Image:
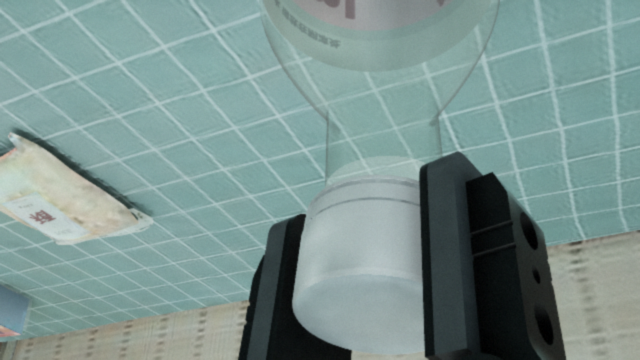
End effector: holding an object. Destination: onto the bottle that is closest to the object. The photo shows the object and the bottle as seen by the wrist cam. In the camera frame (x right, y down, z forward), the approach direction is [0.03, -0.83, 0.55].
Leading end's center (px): (383, 223)
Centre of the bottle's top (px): (384, 190)
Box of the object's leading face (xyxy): [306, 173, 462, 265]
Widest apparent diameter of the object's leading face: 156 px
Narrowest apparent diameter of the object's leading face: 90 px
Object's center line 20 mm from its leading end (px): (377, 315)
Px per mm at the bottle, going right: 4.6
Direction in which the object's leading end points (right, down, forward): [0.12, -0.77, 0.63]
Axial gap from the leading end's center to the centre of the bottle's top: 11 mm

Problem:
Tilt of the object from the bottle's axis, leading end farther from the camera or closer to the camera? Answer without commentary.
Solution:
Farther

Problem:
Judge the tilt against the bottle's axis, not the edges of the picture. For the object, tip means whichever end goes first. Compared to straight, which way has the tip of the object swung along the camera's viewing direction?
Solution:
Away from the camera

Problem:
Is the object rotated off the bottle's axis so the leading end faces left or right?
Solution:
Right

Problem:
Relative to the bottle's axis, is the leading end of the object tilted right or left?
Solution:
Right

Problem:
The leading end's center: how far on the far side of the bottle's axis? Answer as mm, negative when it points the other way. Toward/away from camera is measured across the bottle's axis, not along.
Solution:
-6

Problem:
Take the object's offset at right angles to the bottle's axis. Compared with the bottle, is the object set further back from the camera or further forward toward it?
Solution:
Further forward
